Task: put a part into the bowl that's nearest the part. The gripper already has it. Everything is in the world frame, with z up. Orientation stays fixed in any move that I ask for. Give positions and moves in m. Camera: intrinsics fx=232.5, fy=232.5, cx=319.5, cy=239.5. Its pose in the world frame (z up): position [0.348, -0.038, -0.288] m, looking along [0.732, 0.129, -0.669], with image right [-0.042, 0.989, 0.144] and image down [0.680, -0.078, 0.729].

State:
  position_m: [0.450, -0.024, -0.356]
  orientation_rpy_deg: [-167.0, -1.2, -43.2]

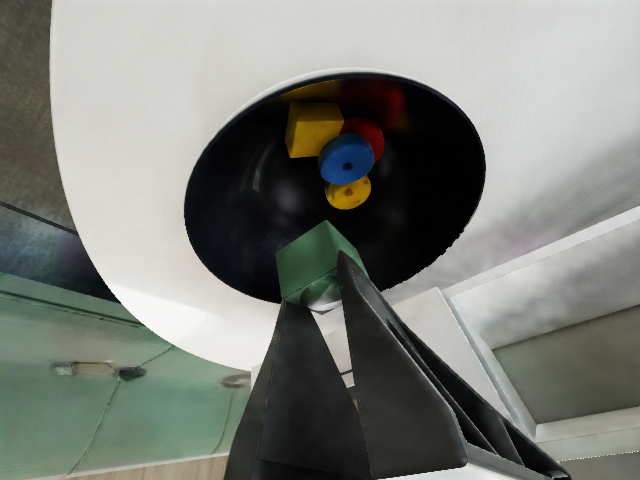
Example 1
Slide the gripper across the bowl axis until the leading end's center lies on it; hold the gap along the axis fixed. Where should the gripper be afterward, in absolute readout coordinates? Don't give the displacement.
[0.445, -0.010, -0.356]
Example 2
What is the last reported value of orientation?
[-167.0, -1.2, -43.2]
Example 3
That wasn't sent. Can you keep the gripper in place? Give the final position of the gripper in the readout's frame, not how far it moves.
[0.450, -0.024, -0.356]
